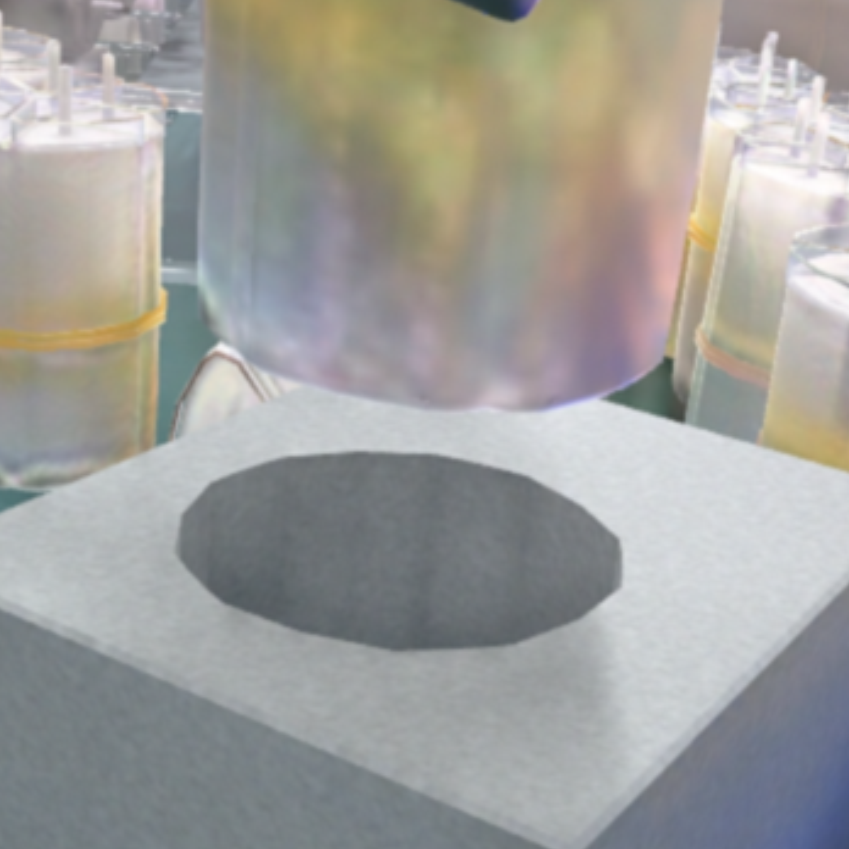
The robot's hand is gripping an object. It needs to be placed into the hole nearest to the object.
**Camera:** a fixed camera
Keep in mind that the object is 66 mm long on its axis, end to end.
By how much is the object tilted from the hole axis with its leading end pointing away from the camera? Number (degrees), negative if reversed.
0

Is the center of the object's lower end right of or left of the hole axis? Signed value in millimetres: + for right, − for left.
1.1

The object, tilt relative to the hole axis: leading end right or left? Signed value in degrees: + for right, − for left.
-1

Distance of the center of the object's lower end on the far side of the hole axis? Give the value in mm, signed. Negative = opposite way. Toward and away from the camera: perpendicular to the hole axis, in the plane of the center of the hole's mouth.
-9.8

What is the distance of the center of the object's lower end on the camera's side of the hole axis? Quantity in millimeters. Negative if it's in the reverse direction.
9.8
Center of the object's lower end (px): [431, 334]
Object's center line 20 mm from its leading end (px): [454, 91]
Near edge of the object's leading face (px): [425, 420]
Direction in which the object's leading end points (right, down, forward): [-0.10, 0.92, 0.38]
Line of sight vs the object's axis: 71°
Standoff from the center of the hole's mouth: 23.4 mm
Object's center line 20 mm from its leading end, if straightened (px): [452, 91]
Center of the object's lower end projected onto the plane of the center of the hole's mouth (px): [410, 588]
